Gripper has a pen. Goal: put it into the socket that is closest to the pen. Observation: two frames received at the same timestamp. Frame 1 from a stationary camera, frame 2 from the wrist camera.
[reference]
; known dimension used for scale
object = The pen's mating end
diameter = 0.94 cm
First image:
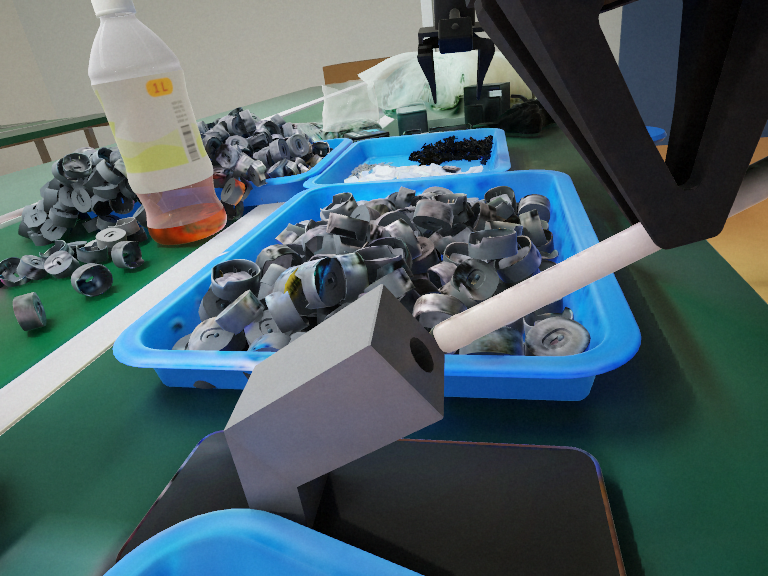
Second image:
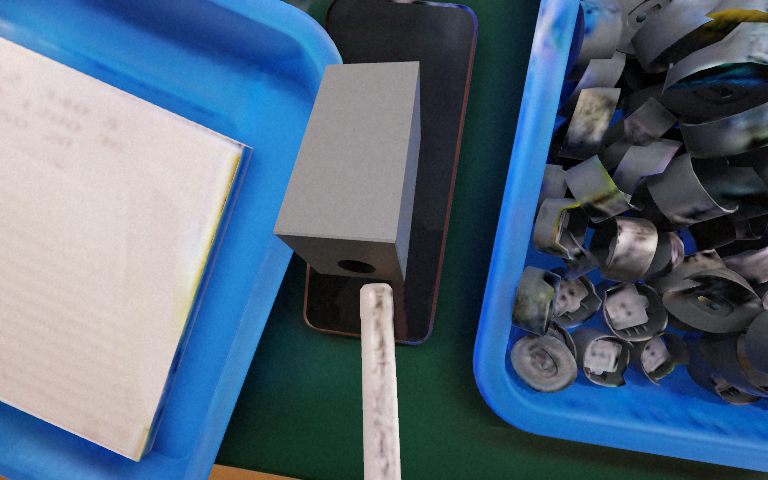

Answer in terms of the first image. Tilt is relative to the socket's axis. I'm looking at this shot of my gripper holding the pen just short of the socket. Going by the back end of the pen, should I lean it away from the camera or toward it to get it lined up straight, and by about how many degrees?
Toward the camera, 12°
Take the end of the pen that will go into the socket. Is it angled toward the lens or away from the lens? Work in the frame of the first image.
Toward the lens
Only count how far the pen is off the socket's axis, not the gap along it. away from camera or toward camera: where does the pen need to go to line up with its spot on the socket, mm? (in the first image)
toward camera, 6.2 mm
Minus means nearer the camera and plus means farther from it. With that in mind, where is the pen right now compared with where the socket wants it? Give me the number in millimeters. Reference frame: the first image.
+6.2 mm
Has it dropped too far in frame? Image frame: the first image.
No
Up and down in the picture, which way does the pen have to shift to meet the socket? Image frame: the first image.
Down
